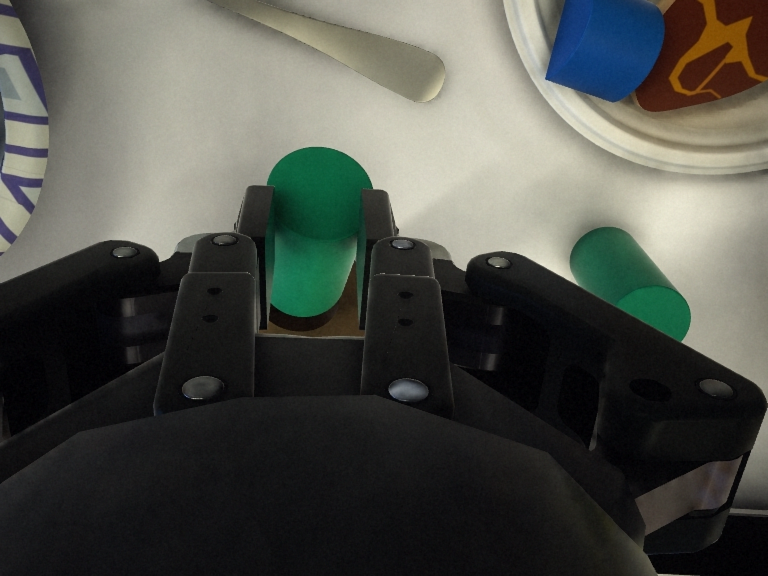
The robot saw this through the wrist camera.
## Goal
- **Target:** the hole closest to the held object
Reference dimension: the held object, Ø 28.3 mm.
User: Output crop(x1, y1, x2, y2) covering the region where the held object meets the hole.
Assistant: crop(130, 100, 450, 420)
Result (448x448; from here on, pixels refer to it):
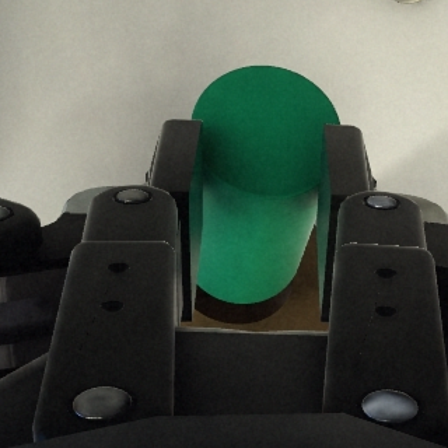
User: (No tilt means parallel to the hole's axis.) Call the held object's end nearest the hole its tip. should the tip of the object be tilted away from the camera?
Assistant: no
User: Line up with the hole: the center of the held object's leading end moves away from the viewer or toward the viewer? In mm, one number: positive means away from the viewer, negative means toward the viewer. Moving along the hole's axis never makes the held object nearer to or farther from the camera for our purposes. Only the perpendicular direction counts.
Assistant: -0.4
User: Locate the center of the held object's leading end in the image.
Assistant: (241, 248)
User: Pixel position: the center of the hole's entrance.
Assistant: (234, 272)
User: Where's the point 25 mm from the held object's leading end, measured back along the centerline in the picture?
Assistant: (251, 204)
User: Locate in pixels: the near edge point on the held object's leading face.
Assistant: (227, 302)
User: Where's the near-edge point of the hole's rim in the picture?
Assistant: (221, 322)
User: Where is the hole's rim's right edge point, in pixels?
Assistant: (291, 287)
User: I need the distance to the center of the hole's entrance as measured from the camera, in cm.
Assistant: 25.3 cm
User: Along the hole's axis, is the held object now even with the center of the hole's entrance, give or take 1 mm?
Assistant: no
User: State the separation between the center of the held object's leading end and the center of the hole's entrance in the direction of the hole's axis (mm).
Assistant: 10.2
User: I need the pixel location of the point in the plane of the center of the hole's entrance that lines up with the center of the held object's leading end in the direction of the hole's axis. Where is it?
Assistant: (235, 271)
